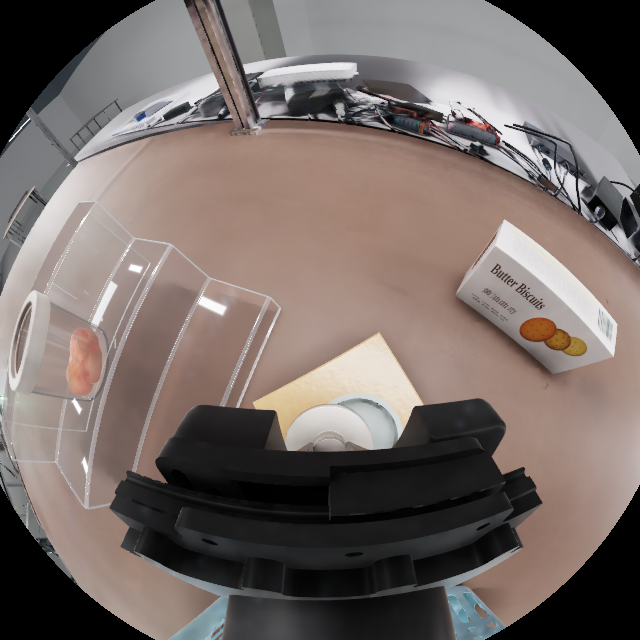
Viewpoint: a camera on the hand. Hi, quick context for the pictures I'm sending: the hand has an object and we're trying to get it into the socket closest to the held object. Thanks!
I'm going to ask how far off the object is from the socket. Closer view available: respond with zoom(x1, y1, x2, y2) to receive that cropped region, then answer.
zoom(270, 330, 500, 560)
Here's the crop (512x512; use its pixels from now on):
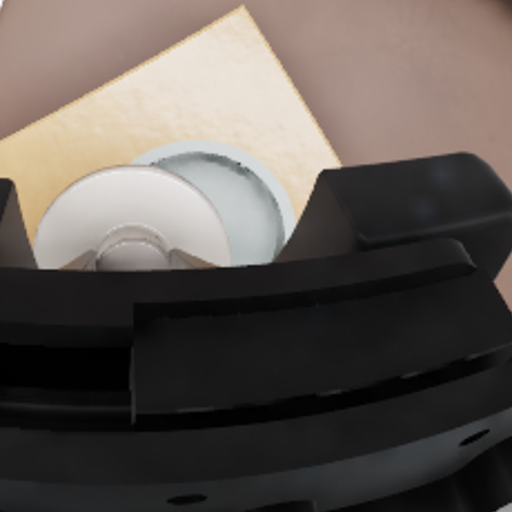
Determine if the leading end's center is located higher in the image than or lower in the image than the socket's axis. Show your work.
Leading end at (131, 259), socket at (194, 240)
Gap along the axis ≈ 25.3 mm
Pushed straight in, it lands at (137, 247)
Its miss has a component of 6.1 px down in the image
Scale that way ≈ 2.7 px/mm
Offset = 6.1 / 2.7 = 2.3 mm
Answer: lower
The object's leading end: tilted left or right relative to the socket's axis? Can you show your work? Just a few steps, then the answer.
Leading end at (131, 259)
10 mm back along its center line: (132, 265)
If it were straight, that would be at (128, 265)
The difference has a component of 4.1 px right
At about 3.42 px/mm, that's 4.1 / 3.42 = 1.2 mm
Its back end leans asin(1.2 / 10) = 7° that way, so its leading end points left
Answer: left
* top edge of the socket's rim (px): (193, 152)
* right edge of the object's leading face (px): (229, 256)
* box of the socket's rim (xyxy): [103, 152, 284, 325]
